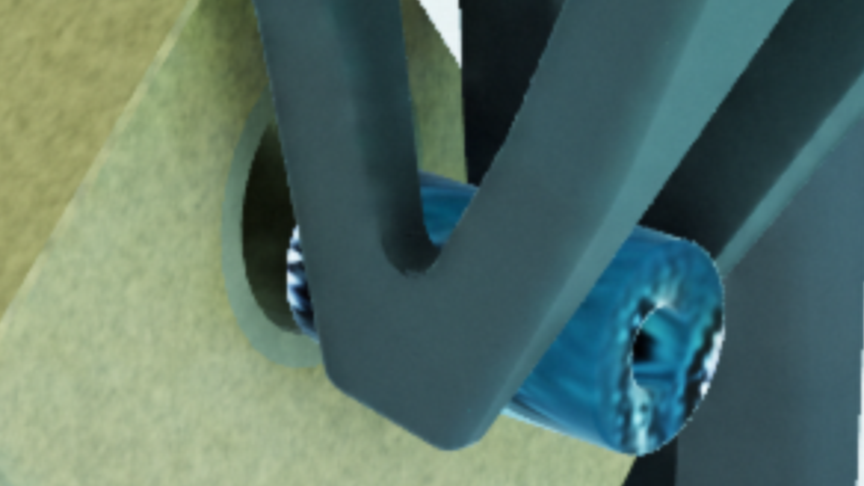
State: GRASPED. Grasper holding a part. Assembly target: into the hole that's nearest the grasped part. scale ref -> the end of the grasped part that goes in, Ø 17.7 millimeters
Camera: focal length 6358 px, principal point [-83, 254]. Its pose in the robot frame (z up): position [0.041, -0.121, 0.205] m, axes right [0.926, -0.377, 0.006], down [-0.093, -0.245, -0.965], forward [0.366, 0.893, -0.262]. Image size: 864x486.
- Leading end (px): [347, 249]
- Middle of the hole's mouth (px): [323, 201]
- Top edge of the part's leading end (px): [373, 154]
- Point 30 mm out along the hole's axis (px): [623, 263]
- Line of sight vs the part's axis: 54°
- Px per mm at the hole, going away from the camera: 6.9
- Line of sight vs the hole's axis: 55°
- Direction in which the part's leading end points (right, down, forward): [-0.73, -0.25, 0.64]
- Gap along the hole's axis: 1 mm
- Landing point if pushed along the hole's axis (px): [333, 246]
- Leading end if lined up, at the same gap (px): [337, 204]
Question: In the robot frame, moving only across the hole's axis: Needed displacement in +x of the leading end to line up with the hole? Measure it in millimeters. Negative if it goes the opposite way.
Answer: -1
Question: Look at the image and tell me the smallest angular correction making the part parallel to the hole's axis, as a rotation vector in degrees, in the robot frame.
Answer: [-3, -2, 3]
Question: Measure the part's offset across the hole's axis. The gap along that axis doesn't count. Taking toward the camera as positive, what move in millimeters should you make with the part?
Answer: 3 mm
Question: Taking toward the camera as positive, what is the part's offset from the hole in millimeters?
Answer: -3 mm
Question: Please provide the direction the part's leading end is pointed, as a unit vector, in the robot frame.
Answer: [-0.42, 0.91, 0.06]
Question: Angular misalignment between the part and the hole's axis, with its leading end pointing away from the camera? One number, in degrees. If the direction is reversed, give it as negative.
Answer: 2
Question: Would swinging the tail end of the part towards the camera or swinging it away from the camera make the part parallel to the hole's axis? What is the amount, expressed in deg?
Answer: Away, 2°
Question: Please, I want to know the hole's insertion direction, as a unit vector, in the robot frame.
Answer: [-0.47, 0.88, 0.00]
